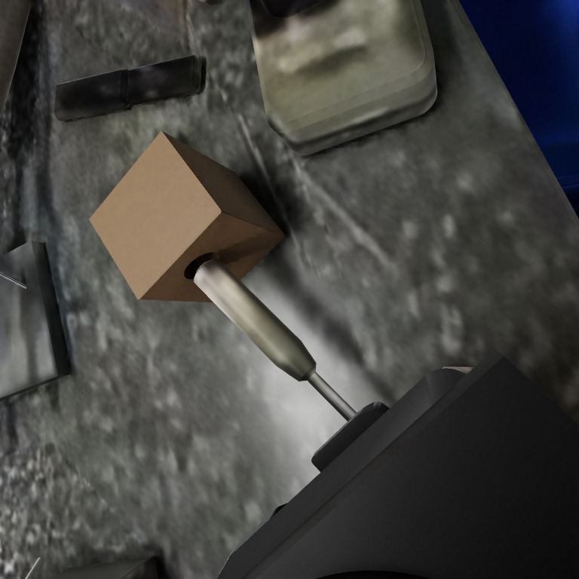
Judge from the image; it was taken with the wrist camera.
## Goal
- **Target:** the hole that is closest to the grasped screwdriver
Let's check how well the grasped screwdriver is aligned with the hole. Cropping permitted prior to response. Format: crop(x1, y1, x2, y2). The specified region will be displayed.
crop(180, 250, 320, 390)
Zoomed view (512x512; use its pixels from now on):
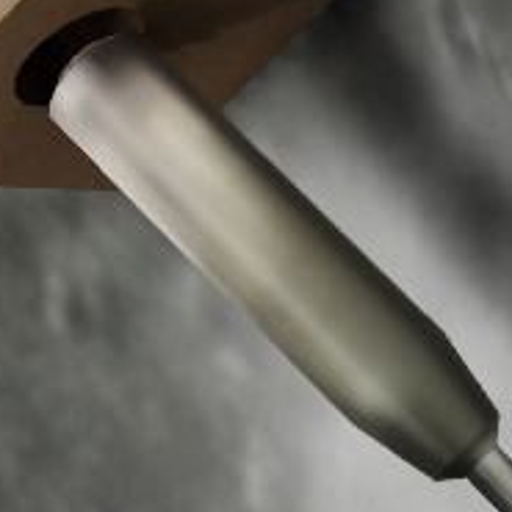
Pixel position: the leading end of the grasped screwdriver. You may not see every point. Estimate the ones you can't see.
(85, 65)
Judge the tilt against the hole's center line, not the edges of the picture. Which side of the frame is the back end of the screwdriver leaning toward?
Right
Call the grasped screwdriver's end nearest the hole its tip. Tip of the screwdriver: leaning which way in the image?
Left
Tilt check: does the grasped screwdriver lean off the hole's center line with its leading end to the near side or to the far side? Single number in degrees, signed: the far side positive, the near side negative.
-4.1
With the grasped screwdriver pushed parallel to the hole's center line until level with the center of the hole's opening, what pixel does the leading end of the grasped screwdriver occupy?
(80, 57)
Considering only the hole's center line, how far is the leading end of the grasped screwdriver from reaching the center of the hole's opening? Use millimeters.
1.2 mm
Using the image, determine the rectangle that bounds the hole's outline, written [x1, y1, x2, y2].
[14, 6, 144, 106]
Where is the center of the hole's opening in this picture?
(80, 57)
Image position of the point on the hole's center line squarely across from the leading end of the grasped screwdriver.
(85, 65)
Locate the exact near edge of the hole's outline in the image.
(59, 28)
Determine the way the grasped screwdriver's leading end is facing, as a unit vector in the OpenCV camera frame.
[-0.71, -0.68, 0.21]
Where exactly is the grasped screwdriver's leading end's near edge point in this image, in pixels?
(73, 46)
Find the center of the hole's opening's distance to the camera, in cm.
18.1 cm
